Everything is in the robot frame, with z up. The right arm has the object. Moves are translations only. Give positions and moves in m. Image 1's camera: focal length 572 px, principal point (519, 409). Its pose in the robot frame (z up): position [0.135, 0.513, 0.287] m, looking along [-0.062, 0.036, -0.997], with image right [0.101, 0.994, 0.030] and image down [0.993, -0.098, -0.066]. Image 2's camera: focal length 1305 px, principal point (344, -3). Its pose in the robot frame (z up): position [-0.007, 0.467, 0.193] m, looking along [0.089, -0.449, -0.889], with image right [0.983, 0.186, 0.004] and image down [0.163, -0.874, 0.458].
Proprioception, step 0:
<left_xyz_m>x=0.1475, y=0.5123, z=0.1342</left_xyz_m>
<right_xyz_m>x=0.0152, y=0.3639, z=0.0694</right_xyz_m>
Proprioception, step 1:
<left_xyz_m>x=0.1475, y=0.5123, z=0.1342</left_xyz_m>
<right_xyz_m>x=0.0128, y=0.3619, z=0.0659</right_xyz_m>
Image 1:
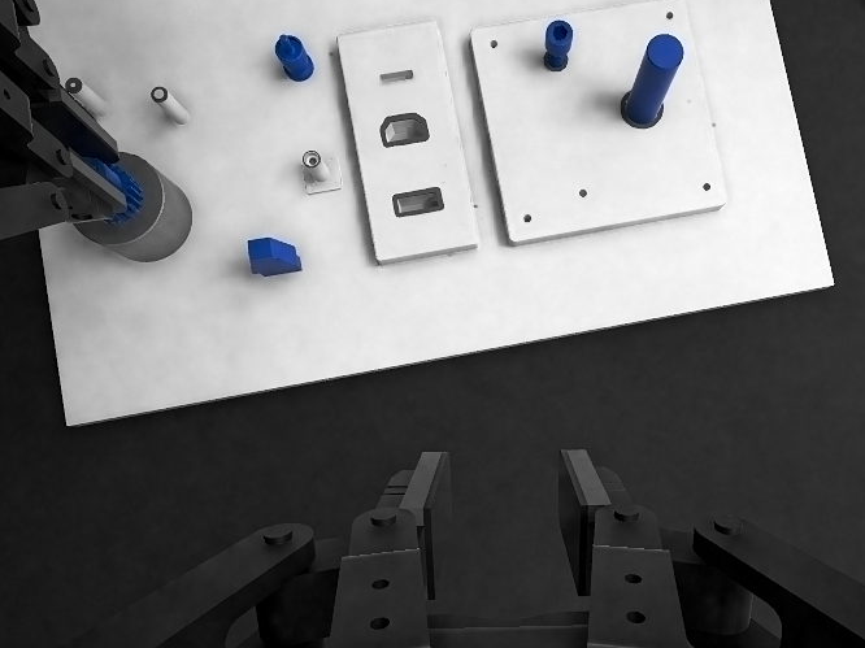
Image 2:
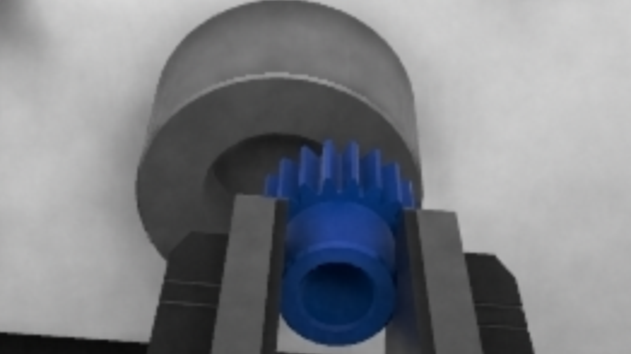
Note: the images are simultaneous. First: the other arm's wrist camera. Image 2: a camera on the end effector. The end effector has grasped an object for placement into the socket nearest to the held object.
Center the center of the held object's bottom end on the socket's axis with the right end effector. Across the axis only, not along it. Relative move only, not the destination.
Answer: x=-0.0073, y=-0.0088, z=0.0000

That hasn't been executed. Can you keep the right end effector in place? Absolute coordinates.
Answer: x=0.0128, y=0.3619, z=0.0659
